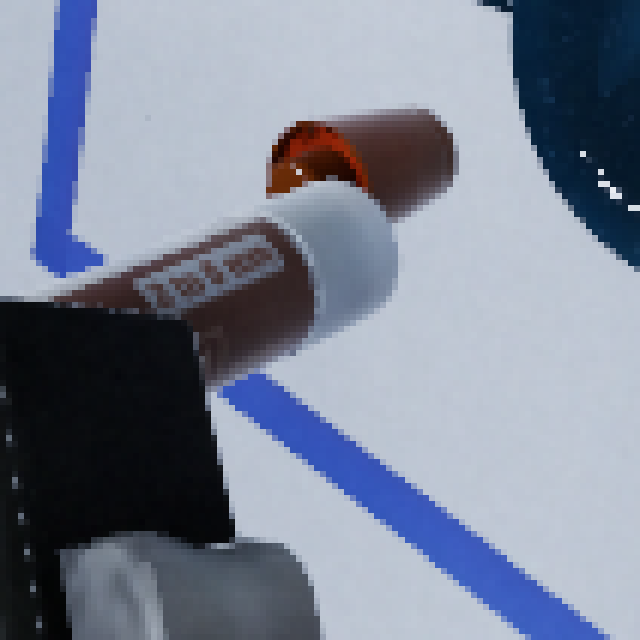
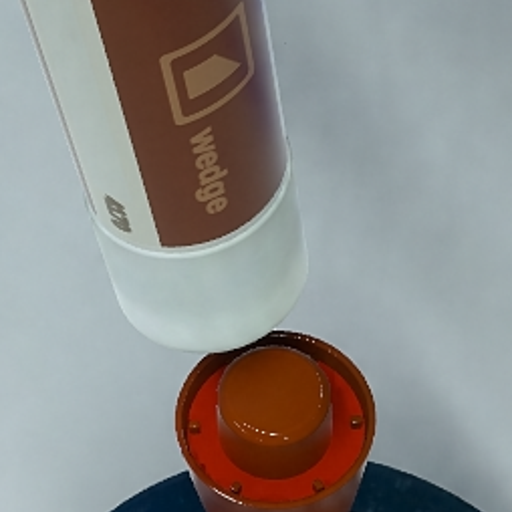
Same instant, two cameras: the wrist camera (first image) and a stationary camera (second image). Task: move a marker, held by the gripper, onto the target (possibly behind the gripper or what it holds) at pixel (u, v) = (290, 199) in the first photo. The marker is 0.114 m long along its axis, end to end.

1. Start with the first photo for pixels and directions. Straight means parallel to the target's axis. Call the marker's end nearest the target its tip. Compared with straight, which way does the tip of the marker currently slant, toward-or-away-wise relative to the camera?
Away from the camera
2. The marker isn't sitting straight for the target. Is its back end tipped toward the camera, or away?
Toward
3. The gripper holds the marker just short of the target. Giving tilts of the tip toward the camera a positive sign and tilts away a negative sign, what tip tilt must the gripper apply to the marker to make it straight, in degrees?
+5.2°
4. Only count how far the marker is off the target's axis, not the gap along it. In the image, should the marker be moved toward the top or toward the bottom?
Top
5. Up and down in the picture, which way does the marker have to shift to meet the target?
Up
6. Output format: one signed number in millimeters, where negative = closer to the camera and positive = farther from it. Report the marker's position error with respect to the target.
-8.9
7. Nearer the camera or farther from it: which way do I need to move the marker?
Farther from it.
